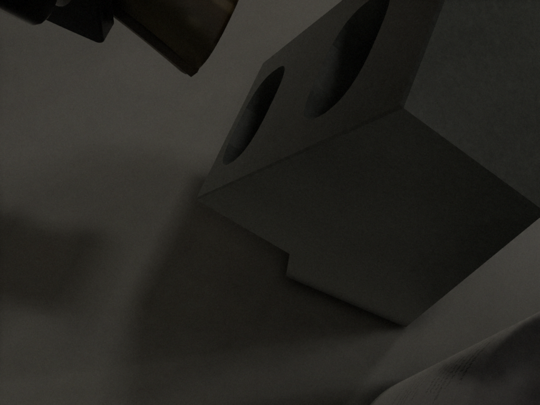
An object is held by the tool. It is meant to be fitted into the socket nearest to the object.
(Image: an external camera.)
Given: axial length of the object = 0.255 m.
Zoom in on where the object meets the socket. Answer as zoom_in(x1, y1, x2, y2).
zoom_in(150, 0, 450, 300)
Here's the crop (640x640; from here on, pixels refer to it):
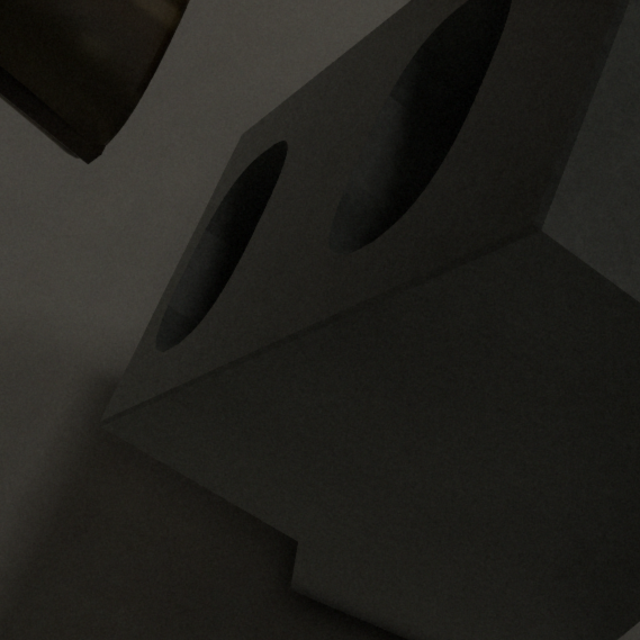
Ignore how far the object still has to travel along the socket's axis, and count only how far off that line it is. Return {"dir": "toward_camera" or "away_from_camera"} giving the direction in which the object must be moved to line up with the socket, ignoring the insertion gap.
{"dir": "away_from_camera"}
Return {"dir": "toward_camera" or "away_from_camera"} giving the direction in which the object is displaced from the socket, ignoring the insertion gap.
{"dir": "toward_camera"}
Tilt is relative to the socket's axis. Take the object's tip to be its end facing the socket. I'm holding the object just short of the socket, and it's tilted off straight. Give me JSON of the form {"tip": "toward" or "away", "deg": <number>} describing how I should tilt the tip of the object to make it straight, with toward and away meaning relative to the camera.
{"tip": "toward", "deg": 4}
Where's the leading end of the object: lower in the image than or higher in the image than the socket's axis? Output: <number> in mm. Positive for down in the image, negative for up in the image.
-15
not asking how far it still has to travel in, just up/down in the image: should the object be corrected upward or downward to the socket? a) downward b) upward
a
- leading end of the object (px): [143, 67]
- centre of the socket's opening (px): [220, 245]
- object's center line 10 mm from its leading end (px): [83, 25]
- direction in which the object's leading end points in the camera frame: [0.79, 0.48, 0.39]
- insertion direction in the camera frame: [0.81, 0.49, 0.33]
